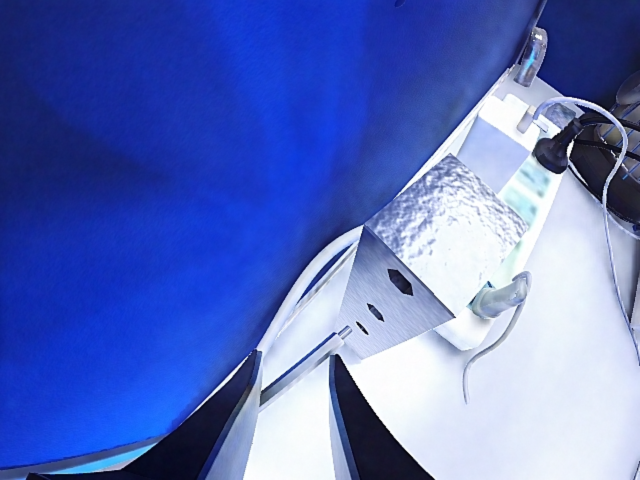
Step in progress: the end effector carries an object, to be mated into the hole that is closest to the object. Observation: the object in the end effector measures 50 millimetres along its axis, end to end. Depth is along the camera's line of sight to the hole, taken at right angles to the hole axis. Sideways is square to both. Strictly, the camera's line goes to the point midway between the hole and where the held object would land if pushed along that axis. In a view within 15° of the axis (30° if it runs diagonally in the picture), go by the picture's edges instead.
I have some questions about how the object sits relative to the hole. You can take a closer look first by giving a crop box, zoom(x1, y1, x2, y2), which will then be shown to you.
zoom(300, 270, 430, 400)
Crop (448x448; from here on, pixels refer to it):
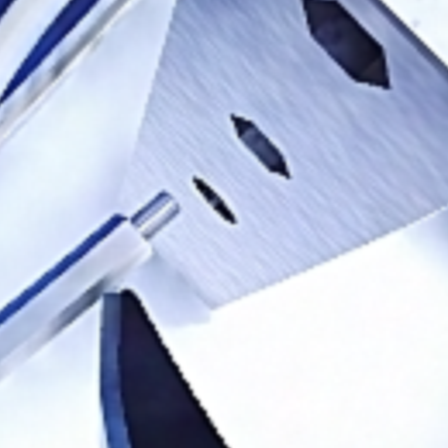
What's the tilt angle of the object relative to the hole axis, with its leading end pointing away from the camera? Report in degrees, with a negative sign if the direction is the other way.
1
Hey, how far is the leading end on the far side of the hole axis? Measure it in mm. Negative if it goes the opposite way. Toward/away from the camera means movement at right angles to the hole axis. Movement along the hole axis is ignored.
-2
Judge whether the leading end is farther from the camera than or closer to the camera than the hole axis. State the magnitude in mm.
2 mm closer
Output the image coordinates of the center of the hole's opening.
(260, 146)
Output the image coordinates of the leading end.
(172, 200)
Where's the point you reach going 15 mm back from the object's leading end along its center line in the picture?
(58, 297)
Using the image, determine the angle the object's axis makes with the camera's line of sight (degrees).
79
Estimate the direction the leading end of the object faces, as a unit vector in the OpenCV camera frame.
[0.76, -0.59, 0.29]
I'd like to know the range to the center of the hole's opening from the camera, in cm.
11.9 cm
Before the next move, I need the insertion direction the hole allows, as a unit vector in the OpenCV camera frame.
[0.76, -0.60, 0.26]
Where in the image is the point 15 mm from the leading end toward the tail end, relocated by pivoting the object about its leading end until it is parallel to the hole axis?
(58, 298)
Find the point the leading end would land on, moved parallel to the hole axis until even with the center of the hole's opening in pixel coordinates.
(251, 129)
